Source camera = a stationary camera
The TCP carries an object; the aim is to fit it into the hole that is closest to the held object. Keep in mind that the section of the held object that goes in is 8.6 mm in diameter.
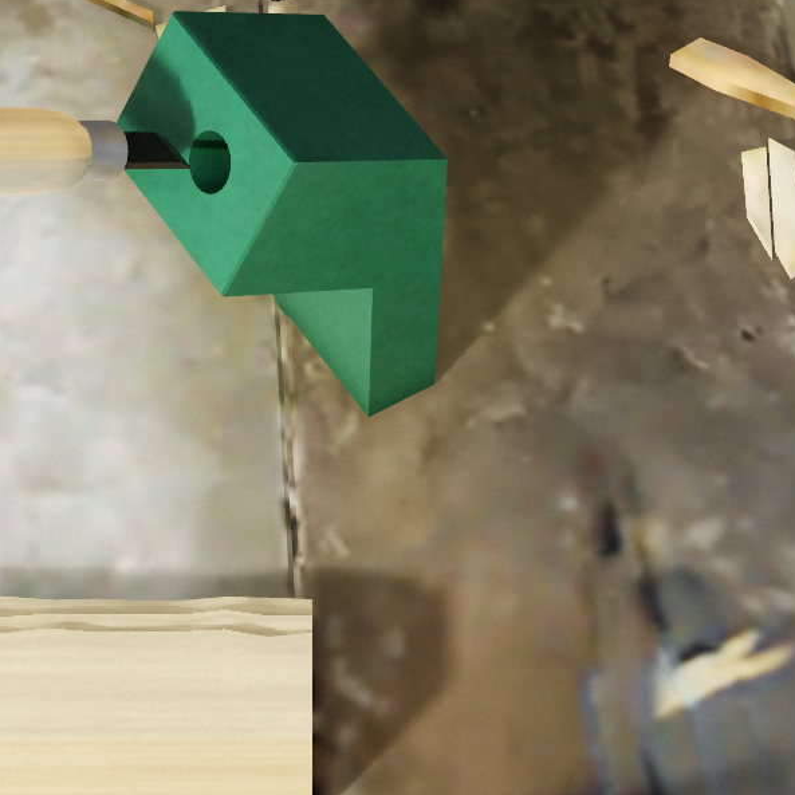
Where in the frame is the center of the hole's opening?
(209, 162)

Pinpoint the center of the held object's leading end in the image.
(180, 151)

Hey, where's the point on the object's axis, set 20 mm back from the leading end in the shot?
(75, 152)

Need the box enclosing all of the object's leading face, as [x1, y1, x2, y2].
[166, 135, 194, 168]

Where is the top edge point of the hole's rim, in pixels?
(209, 130)

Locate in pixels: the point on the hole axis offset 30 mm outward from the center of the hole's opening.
(46, 165)

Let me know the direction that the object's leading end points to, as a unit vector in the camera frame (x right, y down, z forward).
[0.68, -0.05, 0.73]

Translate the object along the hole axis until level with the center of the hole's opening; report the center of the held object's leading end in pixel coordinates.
(200, 151)

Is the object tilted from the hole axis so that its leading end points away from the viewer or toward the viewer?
away

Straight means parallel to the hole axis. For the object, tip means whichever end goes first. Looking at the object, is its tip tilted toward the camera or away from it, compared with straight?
away

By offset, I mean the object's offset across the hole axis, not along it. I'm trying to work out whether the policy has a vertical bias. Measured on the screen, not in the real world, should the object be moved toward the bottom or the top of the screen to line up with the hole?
Bottom

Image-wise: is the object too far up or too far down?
Too far up

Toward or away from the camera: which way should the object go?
Toward the camera

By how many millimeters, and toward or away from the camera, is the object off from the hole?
2.0 mm away from the camera.

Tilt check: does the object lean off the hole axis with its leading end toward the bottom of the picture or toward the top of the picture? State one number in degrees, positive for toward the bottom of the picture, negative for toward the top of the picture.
0.4

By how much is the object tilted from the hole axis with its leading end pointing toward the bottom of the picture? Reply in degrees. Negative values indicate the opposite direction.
0.4
